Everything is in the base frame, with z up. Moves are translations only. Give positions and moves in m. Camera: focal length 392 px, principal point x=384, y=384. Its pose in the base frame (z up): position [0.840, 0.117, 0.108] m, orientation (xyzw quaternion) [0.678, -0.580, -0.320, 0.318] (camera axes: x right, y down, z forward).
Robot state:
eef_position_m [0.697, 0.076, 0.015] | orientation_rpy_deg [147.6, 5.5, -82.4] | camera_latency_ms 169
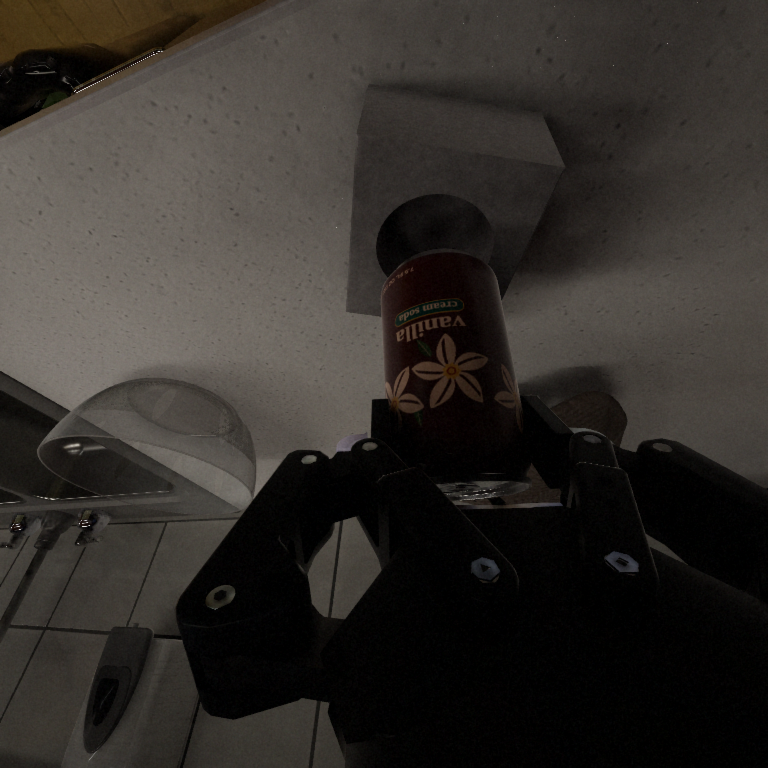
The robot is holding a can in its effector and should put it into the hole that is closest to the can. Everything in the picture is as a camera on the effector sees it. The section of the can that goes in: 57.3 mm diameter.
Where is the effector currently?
[0.697, 0.076, 0.015]
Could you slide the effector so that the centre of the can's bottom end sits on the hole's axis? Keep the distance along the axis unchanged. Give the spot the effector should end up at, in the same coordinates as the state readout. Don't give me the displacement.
[0.706, 0.079, 0.015]
